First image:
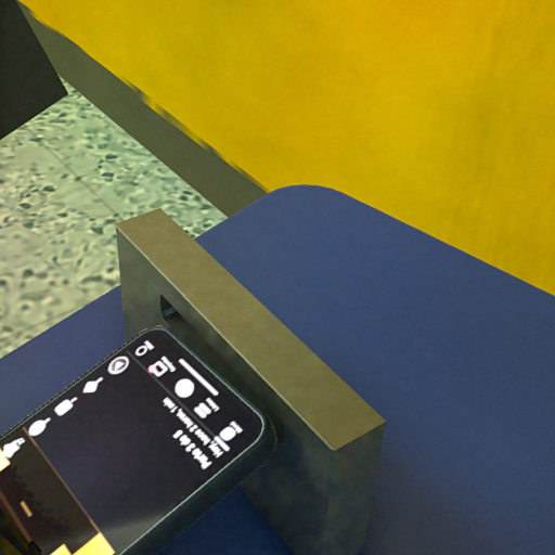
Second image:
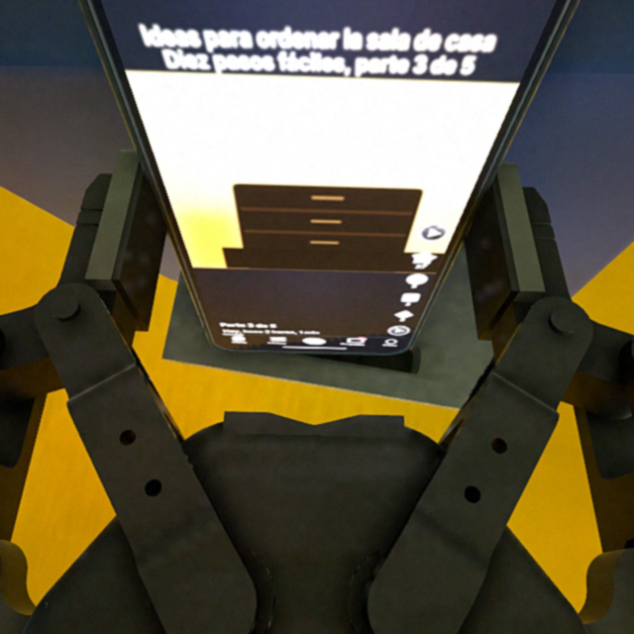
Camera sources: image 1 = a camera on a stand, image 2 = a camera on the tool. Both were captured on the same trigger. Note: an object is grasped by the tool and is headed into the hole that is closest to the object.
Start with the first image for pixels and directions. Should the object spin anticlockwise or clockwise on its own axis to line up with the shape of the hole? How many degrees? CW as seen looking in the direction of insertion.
8° clockwise

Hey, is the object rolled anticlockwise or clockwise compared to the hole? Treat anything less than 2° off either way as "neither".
Anticlockwise

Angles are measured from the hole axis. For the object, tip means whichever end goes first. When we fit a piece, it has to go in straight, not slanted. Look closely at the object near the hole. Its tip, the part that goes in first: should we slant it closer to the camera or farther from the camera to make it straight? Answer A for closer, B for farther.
B

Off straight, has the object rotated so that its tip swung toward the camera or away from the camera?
Toward the camera

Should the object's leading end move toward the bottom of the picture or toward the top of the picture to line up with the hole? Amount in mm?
3 mm up

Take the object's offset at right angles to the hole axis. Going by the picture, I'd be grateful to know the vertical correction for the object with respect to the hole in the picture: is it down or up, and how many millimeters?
Up, 3 mm

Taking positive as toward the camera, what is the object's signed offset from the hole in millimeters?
+4 mm

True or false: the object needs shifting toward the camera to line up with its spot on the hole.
False

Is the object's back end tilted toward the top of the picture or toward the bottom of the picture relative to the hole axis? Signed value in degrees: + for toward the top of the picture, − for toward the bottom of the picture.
-13

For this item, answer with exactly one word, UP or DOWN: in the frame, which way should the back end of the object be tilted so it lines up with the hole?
UP
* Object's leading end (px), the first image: (220, 375)
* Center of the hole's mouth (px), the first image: (217, 365)
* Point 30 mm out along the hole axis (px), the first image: (140, 401)
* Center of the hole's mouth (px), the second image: (323, 343)
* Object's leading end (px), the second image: (310, 343)
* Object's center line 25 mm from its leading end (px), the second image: (312, 313)
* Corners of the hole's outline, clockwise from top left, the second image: (229, 313), (422, 345), (418, 374), (224, 342)
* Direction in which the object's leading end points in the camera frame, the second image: [-0.03, 0.45, 0.89]
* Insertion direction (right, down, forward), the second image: [-0.02, 0.16, 0.99]
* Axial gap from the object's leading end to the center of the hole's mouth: 2 mm
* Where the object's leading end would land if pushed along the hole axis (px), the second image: (310, 343)
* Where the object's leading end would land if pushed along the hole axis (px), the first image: (225, 373)
